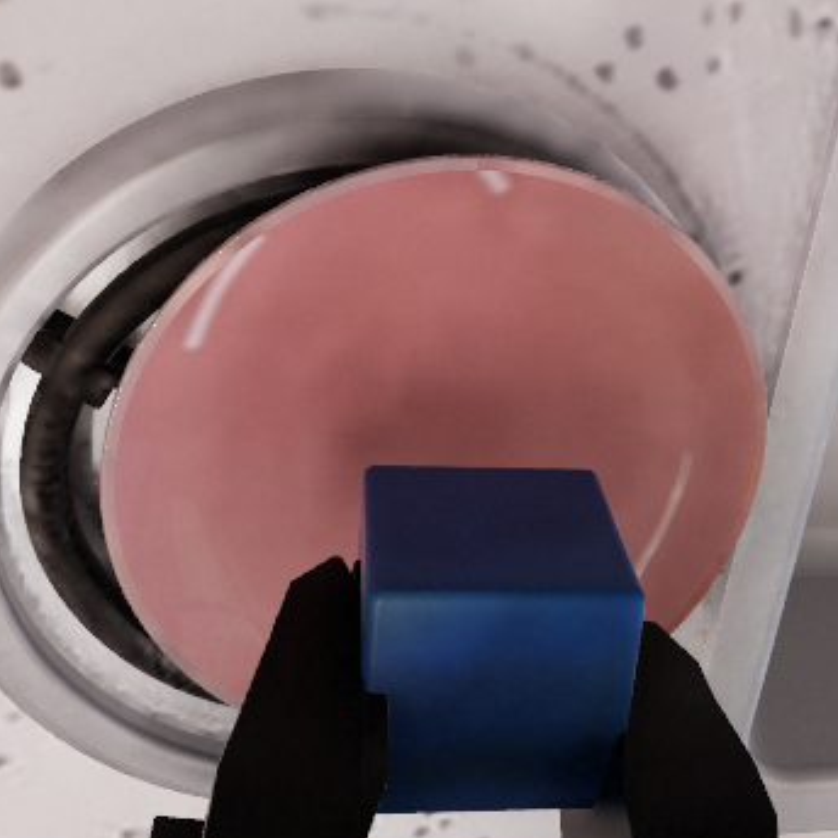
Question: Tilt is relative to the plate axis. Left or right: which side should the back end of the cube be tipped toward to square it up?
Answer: Right
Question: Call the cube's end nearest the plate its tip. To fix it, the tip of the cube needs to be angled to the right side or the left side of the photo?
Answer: It needs to be angled to the left side.
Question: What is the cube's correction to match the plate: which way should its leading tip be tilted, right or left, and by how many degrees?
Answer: Left, 4 degrees
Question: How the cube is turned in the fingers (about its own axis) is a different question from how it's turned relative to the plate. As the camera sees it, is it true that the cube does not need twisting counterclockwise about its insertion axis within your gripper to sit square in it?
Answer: Yes
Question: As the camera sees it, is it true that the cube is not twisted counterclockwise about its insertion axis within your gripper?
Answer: No
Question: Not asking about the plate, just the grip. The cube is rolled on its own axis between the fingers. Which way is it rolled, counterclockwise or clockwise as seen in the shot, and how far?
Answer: Counterclockwise, 9°
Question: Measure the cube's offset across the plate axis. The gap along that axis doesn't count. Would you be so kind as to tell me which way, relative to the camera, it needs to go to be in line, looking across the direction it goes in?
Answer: Toward the camera
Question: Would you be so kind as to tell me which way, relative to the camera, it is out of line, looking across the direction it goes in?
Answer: Away from the camera
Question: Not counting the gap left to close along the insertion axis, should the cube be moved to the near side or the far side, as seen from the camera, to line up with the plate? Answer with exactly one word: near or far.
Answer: near
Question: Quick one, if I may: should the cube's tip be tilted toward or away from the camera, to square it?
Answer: Toward
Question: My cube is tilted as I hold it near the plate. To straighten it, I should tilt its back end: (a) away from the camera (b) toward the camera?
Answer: a
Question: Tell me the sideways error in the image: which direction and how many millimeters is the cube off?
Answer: Left, 1.2 mm
